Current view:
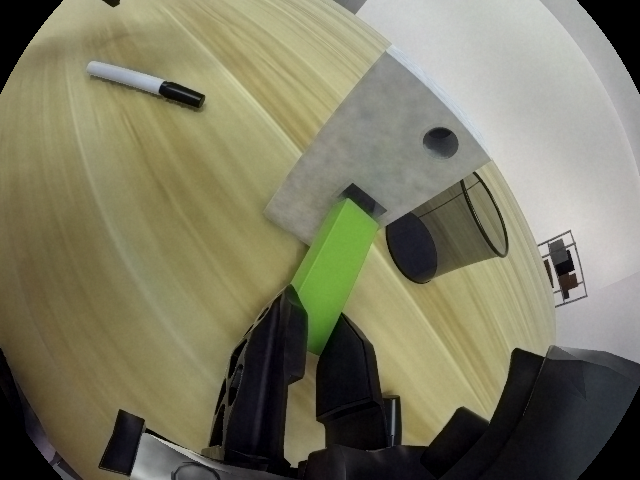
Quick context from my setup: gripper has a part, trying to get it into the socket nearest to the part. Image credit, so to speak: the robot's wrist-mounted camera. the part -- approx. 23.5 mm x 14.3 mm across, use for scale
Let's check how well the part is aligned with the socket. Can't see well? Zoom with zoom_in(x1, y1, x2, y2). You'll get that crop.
zoom_in(240, 180, 430, 370)
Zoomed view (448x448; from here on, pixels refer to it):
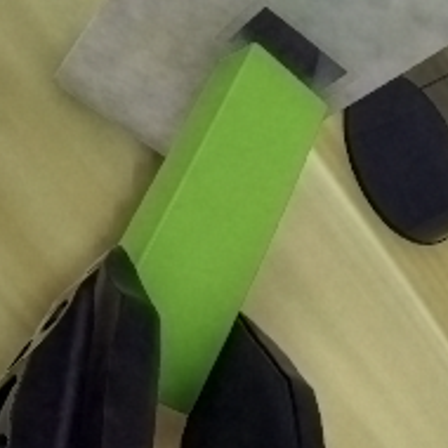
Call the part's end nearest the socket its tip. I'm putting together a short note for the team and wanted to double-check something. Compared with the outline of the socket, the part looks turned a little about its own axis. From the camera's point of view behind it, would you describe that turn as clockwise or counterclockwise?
Clockwise
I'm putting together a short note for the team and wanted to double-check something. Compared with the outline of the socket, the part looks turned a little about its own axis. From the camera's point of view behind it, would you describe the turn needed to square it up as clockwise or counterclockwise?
Counterclockwise
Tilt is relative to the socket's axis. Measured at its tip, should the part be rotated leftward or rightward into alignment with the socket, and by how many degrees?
Leftward, 5°
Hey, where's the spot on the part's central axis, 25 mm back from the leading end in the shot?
(230, 173)
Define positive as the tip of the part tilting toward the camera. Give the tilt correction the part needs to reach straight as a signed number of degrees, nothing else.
-9
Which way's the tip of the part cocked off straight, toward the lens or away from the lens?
Toward
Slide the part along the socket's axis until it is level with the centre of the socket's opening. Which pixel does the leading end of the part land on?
(279, 68)
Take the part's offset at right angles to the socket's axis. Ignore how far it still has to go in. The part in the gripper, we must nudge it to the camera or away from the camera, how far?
To the camera, 4.7 mm.
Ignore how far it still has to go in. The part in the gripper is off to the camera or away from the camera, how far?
Away from the camera, 4.7 mm.
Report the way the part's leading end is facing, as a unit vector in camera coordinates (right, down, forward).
[0.43, -0.81, 0.40]
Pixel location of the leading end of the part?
(274, 81)
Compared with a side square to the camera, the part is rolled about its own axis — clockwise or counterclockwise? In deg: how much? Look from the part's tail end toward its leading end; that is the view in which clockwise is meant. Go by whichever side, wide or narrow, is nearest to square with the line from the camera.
27° clockwise
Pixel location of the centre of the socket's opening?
(287, 56)
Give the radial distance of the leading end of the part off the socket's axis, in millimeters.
4.8
